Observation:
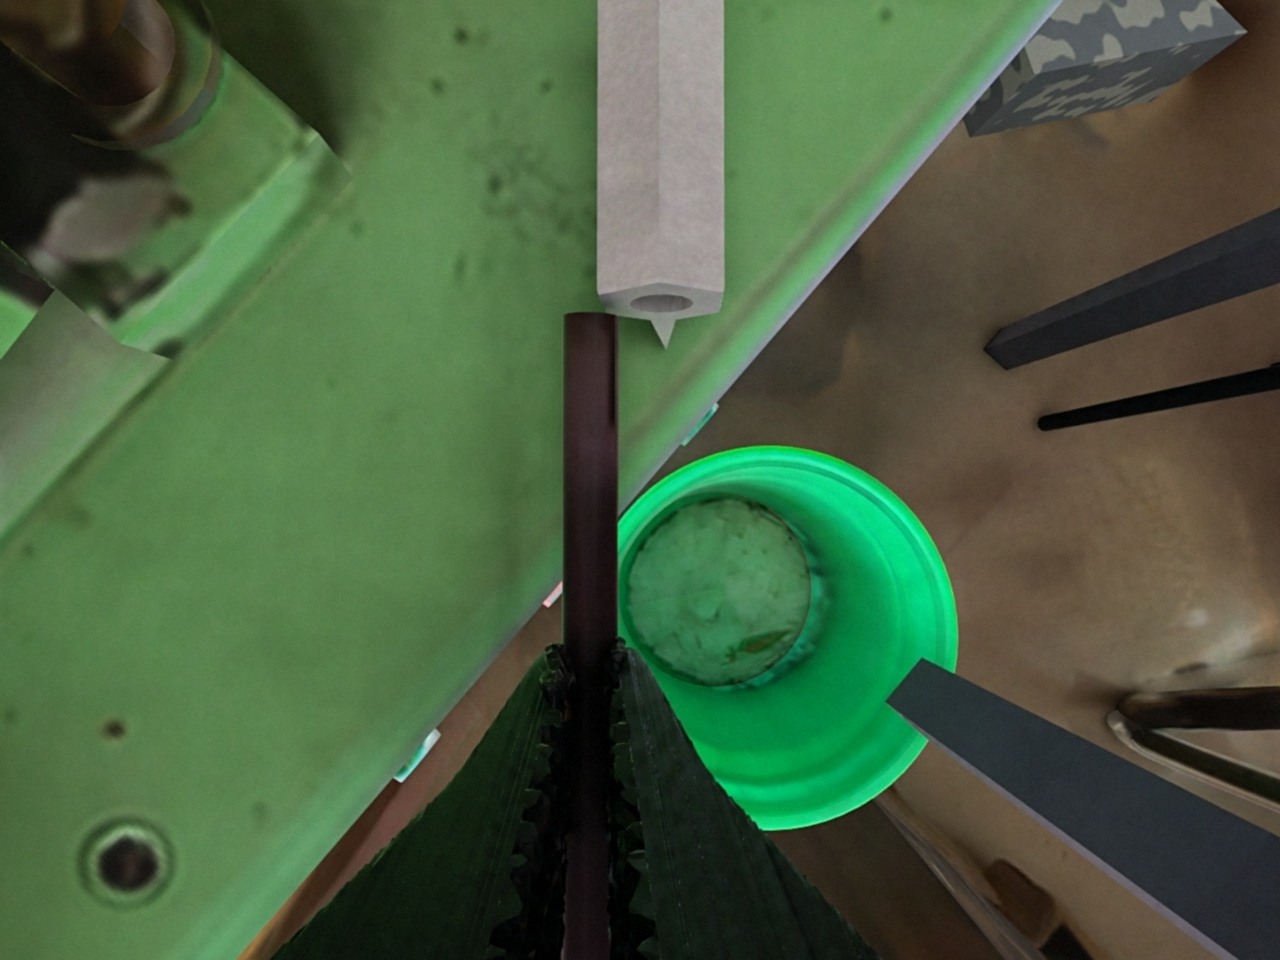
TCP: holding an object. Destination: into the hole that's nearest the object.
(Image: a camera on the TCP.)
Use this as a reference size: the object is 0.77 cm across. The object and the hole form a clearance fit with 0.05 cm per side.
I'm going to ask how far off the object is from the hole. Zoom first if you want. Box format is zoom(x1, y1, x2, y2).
zoom(380, 150, 730, 500)
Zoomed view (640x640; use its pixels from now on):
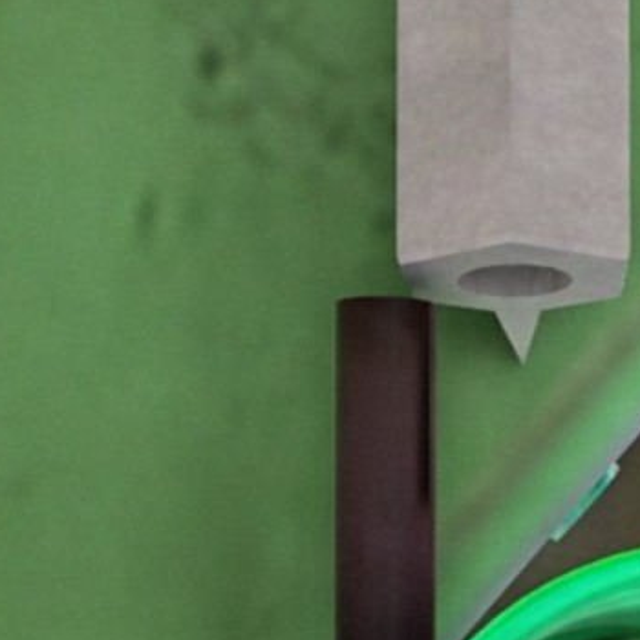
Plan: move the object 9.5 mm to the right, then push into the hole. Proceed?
No. Tilt the object's back end 5° toward the viewer, pivoting on its leading end. Then make that move, and slide it straight in.
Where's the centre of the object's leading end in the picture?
(385, 305)
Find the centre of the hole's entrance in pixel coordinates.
(514, 281)
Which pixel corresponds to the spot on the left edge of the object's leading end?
(332, 304)
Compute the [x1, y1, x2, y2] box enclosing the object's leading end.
[332, 294, 437, 314]
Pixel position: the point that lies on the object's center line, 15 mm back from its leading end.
(384, 510)
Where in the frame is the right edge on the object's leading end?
(437, 305)
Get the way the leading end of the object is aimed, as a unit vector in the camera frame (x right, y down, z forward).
[0.01, -1.00, -0.06]
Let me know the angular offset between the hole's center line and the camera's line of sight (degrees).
74°
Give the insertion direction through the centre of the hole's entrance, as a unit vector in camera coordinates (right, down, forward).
[0.00, -1.00, 0.02]
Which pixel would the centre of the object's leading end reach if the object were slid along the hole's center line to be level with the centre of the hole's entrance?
(385, 279)
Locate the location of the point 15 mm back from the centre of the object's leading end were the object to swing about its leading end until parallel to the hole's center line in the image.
(384, 509)
